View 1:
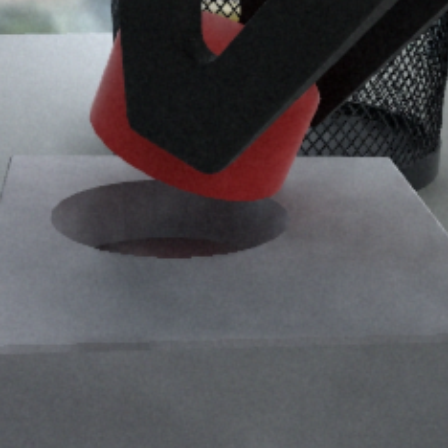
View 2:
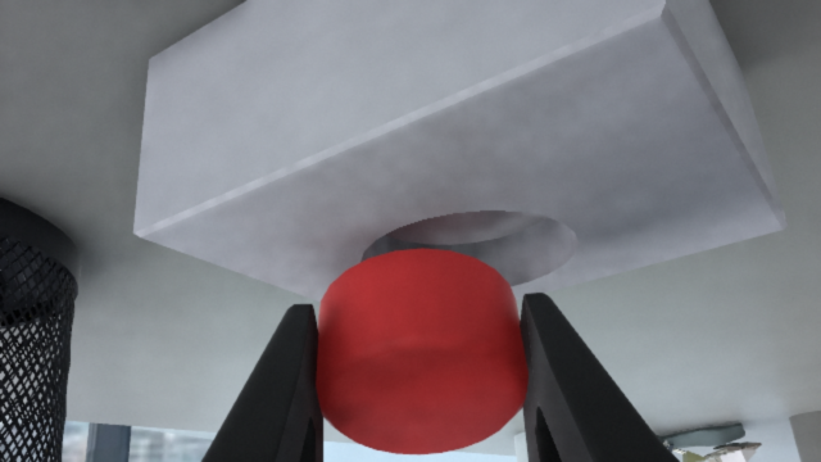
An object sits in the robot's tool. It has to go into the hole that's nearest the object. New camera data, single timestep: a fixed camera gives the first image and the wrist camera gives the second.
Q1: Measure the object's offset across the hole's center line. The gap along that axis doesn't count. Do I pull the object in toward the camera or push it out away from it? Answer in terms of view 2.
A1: Pull it in toward the camera, 1.8 mm.

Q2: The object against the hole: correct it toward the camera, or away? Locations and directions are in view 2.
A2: toward the camera

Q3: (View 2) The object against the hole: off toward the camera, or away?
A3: away

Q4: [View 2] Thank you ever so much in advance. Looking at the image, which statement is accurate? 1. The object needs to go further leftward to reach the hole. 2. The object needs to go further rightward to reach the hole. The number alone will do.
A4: 2

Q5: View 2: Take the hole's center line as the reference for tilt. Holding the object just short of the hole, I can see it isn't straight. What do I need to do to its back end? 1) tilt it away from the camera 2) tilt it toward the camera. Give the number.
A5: 1

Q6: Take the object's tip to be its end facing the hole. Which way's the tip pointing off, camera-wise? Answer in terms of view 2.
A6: Away from the camera.
